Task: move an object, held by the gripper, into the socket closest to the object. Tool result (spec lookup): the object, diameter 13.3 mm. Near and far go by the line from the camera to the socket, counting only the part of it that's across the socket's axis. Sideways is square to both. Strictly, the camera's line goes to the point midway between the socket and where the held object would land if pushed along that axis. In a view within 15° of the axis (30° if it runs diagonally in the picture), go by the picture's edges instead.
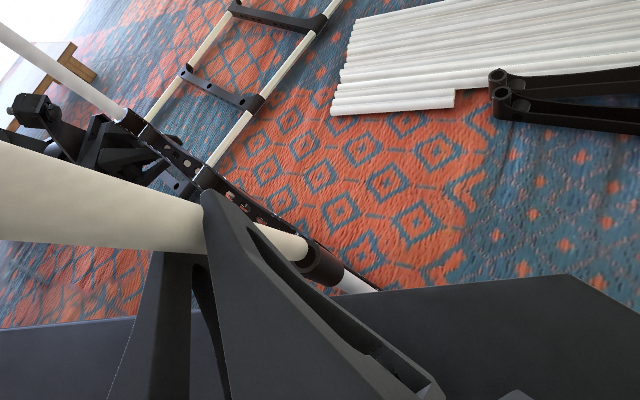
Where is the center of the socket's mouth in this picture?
(304, 256)
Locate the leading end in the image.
(296, 248)
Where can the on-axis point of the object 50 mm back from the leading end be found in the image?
(261, 241)
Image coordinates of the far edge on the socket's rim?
(296, 251)
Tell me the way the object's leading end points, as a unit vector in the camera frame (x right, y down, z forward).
[0.22, 0.19, 0.96]
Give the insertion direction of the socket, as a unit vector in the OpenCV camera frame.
[0.43, 0.42, 0.80]
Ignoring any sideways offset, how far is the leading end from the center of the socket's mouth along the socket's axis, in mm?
4.8 mm
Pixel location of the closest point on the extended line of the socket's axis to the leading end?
(300, 253)
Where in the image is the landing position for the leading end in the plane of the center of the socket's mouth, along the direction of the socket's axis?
(300, 251)
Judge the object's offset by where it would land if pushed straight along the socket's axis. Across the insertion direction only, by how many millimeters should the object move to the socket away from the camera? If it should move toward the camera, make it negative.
-4.3 mm
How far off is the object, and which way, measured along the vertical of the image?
1.3 mm toward the top
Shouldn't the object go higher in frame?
No
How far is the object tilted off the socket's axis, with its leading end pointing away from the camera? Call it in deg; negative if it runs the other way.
19
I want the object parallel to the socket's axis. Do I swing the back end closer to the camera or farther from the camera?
farther
